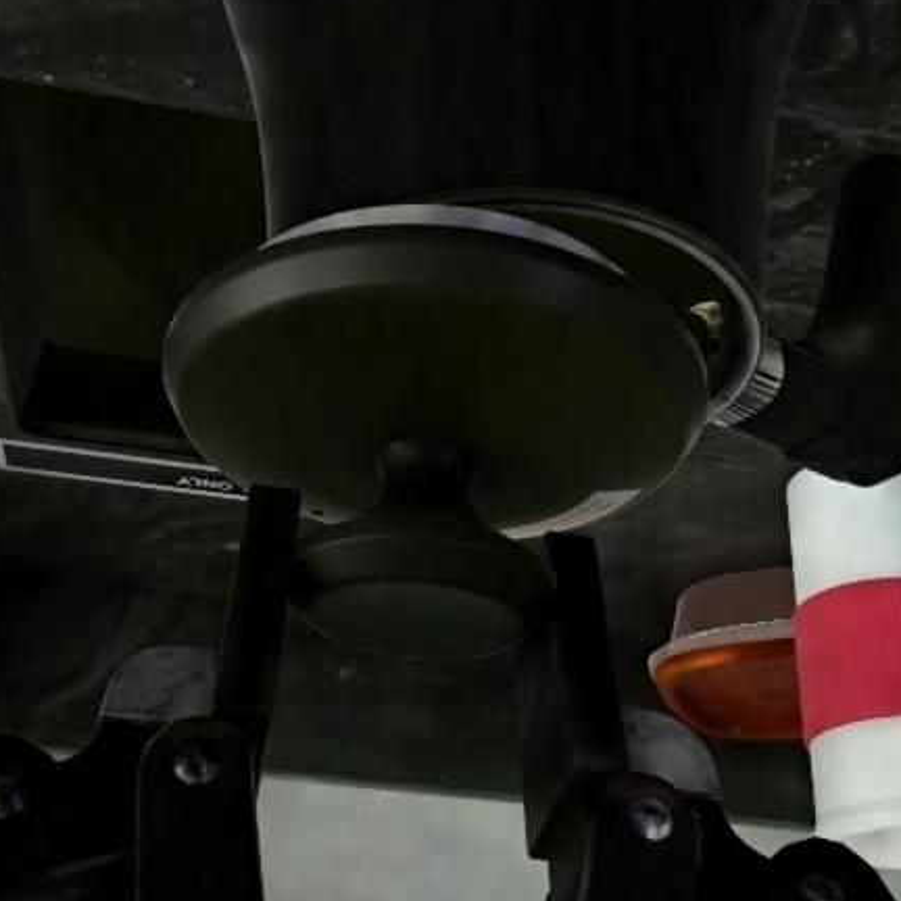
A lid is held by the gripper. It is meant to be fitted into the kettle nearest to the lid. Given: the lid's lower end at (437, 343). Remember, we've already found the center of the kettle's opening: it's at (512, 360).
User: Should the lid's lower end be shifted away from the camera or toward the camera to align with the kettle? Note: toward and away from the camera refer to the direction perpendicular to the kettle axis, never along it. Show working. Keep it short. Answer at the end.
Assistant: Leading end at (437, 343), kettle at (512, 360)
Gap along the axis ≈ 2.9 mm
Pushed straight in, it lands at (437, 328)
Its miss has a component of 30.5 px toward the camera
Scale that way ≈ 3.42 px/mm
Offset = 30.5 / 3.42 = 8.9 mm
Final answer: away
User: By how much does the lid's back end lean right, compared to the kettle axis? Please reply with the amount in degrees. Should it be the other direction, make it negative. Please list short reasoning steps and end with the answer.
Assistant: Leading end at (437, 343)
30 mm back along its center line: (423, 519)
If it were straight, that would be at (428, 518)
The difference has a component of 5.3 px left
At about 7.01 px/mm, that's 5.3 / 7.01 = 0.8 mm
Its back end leans asin(0.8 / 30) = 2° that way, so its leading end points right
Final answer: -2
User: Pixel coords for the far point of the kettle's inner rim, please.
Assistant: (505, 468)
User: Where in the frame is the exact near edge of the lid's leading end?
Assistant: (433, 202)
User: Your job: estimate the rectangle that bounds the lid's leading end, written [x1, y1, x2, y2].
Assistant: [221, 202, 657, 446]
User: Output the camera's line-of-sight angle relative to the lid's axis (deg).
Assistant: 57°
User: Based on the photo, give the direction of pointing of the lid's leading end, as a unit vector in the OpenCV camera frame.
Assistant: [0.07, -0.80, 0.60]
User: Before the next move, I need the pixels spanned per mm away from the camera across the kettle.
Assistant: 3.3
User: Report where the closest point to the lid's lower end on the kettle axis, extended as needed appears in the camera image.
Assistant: (512, 375)
